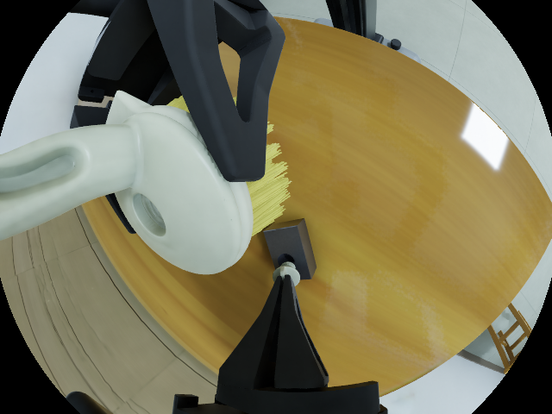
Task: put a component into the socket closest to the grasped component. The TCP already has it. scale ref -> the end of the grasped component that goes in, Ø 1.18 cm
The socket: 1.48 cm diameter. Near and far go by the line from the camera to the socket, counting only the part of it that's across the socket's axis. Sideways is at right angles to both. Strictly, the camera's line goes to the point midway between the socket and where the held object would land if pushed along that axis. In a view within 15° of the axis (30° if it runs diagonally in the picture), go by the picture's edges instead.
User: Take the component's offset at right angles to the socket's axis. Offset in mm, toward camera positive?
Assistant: -2 mm
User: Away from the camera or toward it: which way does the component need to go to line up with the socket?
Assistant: toward
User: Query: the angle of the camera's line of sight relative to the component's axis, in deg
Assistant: 32.7 degrees
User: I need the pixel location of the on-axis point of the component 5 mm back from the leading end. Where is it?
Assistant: [287, 270]
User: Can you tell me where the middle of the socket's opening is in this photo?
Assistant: [286, 261]
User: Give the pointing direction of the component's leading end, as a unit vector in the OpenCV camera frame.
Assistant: [0.14, -0.26, 0.96]
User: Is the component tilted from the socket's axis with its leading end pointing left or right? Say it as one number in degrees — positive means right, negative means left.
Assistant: -13.4
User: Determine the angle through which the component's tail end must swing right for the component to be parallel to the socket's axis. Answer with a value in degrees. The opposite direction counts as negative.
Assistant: -13.4
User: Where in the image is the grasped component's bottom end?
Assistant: [288, 266]
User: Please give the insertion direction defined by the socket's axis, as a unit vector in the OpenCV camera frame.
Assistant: [0.39, -0.22, 0.89]
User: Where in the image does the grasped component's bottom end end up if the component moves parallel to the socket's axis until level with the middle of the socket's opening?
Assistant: [288, 265]
